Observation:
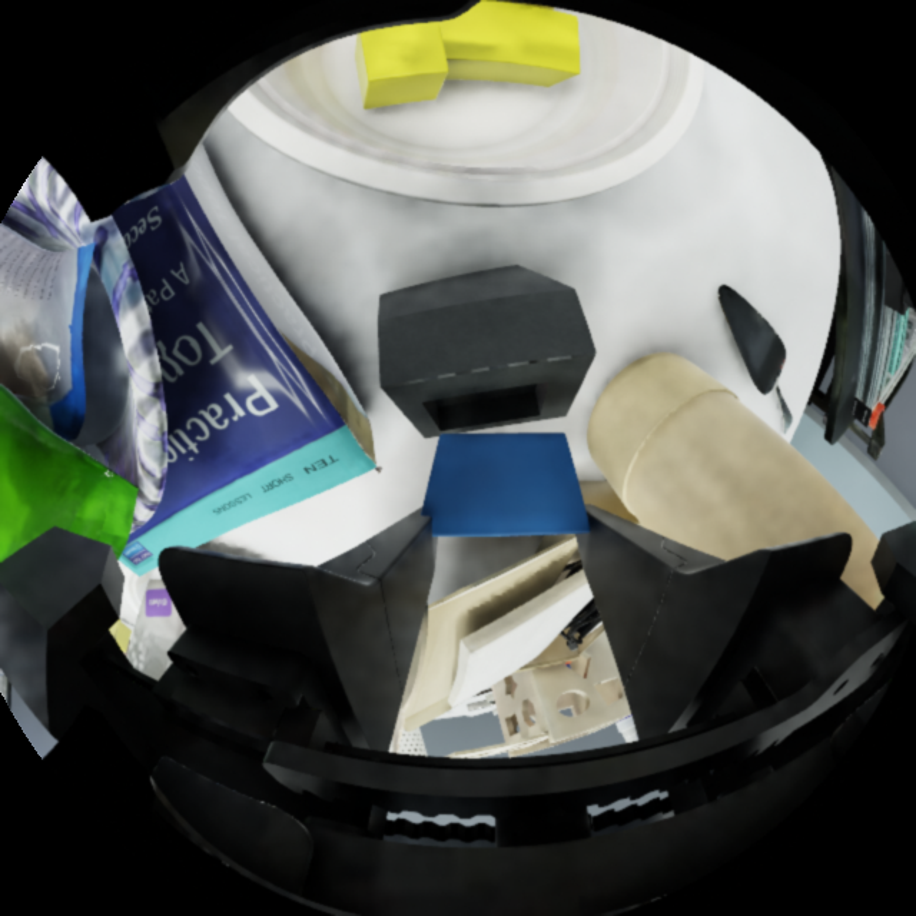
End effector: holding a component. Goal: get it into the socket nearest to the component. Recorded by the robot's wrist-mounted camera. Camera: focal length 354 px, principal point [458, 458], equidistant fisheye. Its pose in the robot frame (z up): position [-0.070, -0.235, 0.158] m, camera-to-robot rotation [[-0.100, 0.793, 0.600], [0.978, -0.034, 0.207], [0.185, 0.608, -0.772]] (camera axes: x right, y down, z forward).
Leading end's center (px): [499, 443]
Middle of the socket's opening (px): [488, 409]
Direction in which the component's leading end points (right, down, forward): [0.00, -0.99, 0.14]
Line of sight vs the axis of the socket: 70 degrees
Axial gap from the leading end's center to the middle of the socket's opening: 0.0161 m
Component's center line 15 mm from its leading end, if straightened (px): [506, 488]
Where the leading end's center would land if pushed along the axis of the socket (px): [492, 397]
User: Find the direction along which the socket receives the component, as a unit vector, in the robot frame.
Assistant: [-0.62, -0.04, -0.78]
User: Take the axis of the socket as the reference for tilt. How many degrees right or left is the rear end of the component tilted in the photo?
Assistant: 8° left.
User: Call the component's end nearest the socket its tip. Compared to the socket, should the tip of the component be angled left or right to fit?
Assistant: Left.
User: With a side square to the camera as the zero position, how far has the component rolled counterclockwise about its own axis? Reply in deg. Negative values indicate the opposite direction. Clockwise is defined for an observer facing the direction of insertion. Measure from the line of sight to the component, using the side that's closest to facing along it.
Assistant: -4
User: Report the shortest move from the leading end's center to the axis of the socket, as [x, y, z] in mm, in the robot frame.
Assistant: [8.7, 1.8, -7.1]
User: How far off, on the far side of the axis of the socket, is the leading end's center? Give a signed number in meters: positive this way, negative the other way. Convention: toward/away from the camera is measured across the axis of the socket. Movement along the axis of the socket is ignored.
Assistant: -0.0112
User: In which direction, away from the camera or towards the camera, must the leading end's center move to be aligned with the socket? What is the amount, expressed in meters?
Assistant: 0.0112 m away
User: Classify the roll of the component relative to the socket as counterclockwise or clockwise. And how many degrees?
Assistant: 4 degrees clockwise
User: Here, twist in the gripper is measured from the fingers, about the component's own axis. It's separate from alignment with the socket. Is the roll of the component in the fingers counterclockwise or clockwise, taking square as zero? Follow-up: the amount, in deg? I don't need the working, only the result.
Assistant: 0 degrees
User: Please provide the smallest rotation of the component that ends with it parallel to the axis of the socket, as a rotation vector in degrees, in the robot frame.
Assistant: [-4, -6, 4]
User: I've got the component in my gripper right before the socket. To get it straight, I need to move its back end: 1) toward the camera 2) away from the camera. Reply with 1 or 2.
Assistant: 1
